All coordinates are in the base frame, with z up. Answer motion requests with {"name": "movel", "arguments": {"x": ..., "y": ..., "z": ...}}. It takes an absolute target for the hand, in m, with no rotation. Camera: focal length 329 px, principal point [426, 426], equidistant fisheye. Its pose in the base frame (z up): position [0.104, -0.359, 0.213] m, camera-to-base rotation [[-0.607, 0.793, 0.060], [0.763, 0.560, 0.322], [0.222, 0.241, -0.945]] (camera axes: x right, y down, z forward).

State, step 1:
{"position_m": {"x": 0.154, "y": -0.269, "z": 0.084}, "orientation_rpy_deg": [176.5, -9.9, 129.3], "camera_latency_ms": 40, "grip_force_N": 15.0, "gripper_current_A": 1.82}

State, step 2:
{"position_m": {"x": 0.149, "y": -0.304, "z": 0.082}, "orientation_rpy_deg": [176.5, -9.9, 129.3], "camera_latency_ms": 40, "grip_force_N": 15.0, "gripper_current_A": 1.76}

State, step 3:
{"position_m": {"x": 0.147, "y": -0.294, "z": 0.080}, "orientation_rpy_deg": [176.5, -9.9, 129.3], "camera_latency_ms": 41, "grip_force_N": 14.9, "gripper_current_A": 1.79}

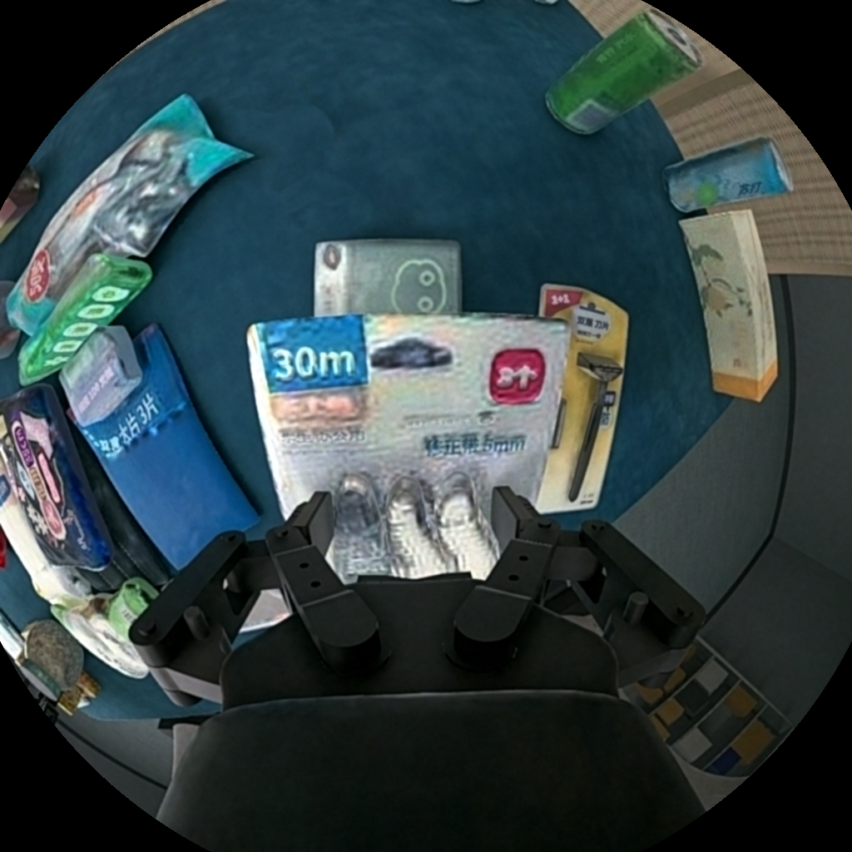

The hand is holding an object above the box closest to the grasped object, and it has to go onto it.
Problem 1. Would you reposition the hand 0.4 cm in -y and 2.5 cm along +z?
{"name": "movel", "arguments": {"x": 0.147, "y": -0.298, "z": 0.105}}
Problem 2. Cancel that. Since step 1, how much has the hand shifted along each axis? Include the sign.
{"x": -0.007, "y": -0.025, "z": -0.004}
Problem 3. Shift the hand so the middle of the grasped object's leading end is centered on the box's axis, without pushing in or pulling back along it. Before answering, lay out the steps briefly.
Now at {"x": 0.147, "y": -0.294, "z": 0.080}
Move by {"x": 0.010, "y": 0.000, "z": 0.000}
x: 0.147 + 0.010 = 0.157
y: -0.294 + 0.000 = -0.294
z: 0.080 + 0.000 = 0.080
=> {"name": "movel", "arguments": {"x": 0.157, "y": -0.294, "z": 0.080}}
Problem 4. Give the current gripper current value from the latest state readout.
1.79 A
